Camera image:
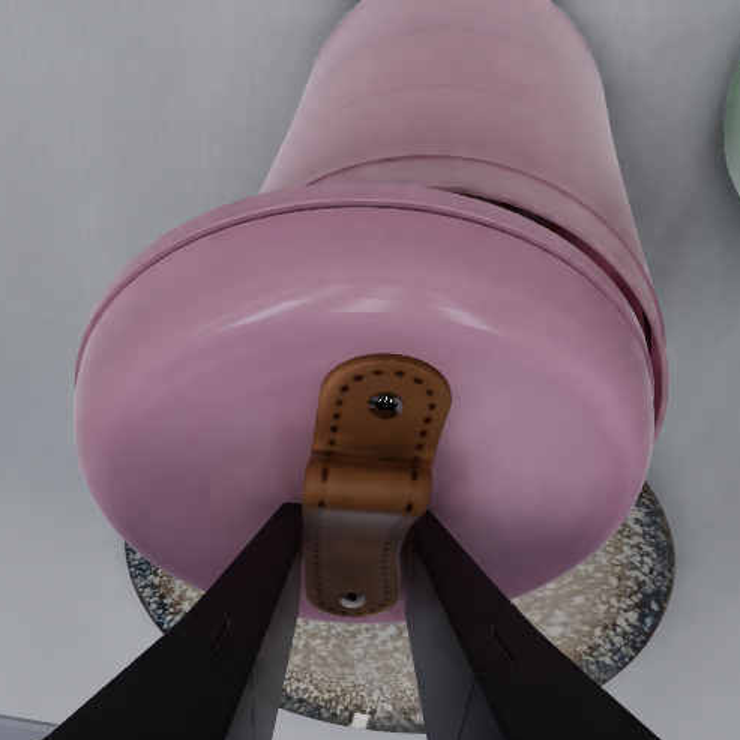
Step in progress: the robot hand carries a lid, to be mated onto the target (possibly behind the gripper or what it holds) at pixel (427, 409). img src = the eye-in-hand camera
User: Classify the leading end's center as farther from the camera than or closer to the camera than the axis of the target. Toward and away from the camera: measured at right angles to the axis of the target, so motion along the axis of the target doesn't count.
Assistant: Closer
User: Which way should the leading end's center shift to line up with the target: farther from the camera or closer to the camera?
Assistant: Farther
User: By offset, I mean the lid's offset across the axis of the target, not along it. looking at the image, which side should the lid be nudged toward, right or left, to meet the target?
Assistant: right
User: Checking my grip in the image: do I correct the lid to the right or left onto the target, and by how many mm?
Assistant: Right, 12.4 mm
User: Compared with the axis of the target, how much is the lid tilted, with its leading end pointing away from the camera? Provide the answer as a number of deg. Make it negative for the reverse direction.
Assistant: -11
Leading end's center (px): (367, 419)
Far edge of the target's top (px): (403, 563)
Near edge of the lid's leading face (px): (395, 181)
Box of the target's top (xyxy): [195, 182, 668, 565]
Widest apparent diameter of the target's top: 473 px
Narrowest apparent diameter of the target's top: 379 px
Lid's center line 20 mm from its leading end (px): (366, 500)
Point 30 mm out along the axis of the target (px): (419, 503)
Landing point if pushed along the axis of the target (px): (375, 377)
